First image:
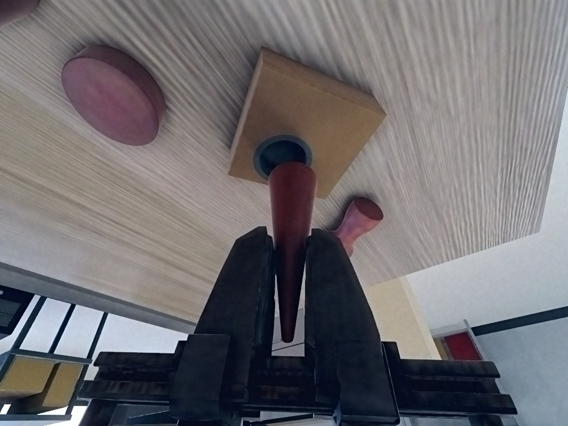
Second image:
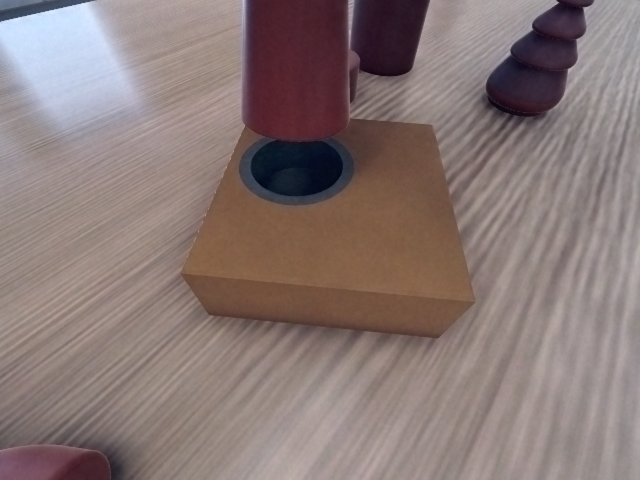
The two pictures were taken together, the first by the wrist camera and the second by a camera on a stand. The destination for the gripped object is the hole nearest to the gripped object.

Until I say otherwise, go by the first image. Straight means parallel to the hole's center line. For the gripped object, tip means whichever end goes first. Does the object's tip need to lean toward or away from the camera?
It needs to lean toward the camera.
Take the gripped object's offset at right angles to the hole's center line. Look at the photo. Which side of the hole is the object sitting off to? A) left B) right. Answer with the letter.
B
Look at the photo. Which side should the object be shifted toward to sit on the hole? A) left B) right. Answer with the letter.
A
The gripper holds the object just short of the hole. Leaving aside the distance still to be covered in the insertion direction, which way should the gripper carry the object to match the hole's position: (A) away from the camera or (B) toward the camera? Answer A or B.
B
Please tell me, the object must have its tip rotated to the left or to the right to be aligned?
To the left.
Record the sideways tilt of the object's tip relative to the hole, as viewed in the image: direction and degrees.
Right, 6°
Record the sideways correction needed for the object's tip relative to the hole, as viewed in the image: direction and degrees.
Left, 6°
